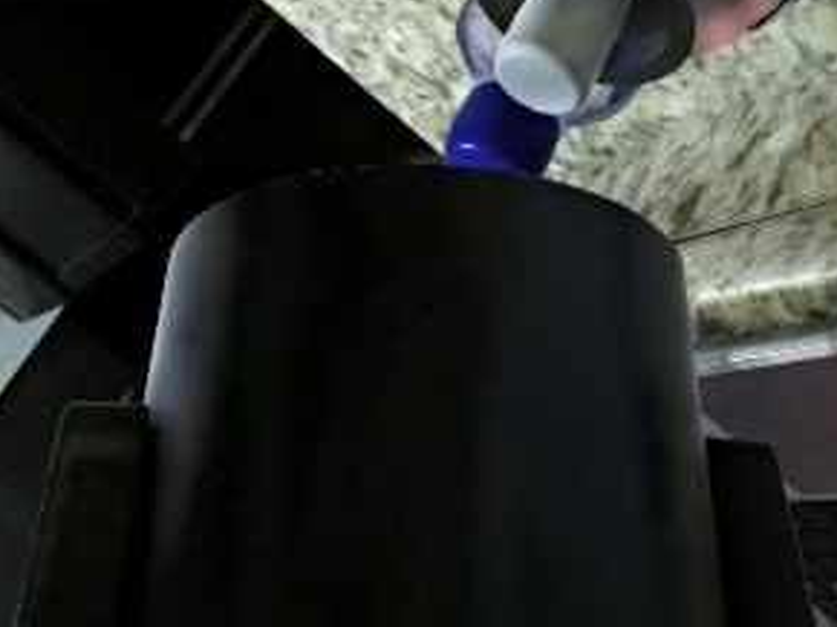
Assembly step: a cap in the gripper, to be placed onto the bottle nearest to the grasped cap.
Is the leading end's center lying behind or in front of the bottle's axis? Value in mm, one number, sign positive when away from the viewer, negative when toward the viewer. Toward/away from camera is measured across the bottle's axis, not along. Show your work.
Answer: Leading end at [427, 285], bottle at [535, 84]
Gap along the axis ≈ 28.3 mm
Pushed straight on, it lands at [532, 81]
Its miss has a component of 1.3 px toward the viewer
Scale that way ≈ 4.92 px/mm
Offset = 1.3 / 4.92 = 0.3 mm
So: -0.3
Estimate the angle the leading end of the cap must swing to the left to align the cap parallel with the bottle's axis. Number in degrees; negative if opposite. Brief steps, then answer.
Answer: Leading end at [427, 285]
20 mm back along its center line: [421, 499]
If it were straight, that would be at [331, 472]
The difference has a component of 92.8 px to the right
At about 11.21 px/mm, that's 92.8 / 11.21 = 8.3 mm
Its tail end leans asin(8.3 / 20) = 25° that way, so its leading end points to the left
So: -25
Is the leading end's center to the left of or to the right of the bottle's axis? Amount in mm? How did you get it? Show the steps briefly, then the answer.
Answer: Leading end at [427, 285], bottle at [535, 84]
Gap along the axis ≈ 28.3 mm
Pushed straight on, it lands at [532, 81]
Its miss has a component of 4.2 px to the left
Scale that way ≈ 8.61 px/mm
Offset = 4.2 / 8.61 = 0.5 mm
So: Left, 0.5 mm
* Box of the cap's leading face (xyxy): [169, 162, 684, 373]
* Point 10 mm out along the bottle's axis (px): [502, 150]
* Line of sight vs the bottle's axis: 55 degrees
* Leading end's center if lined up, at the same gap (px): [431, 289]
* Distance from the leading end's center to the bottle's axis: 0.6 mm
